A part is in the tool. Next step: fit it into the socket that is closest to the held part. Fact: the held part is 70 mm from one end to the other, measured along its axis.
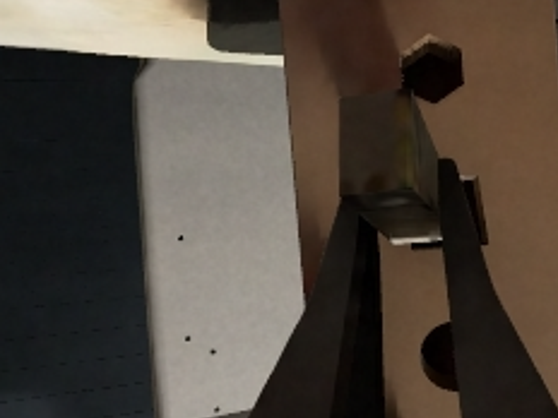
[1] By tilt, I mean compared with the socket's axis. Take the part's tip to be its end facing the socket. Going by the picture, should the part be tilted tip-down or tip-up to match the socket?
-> tip-up
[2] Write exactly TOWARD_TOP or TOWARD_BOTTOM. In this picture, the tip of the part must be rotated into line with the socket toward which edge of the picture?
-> TOWARD_TOP
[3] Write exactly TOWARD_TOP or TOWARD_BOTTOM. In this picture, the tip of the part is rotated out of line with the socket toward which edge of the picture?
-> TOWARD_BOTTOM
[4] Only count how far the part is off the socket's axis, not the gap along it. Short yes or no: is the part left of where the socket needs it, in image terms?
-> Yes
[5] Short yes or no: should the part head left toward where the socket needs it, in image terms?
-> No
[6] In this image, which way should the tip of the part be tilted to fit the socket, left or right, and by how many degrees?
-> Left, 7 degrees
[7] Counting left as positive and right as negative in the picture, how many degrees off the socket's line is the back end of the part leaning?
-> 7°
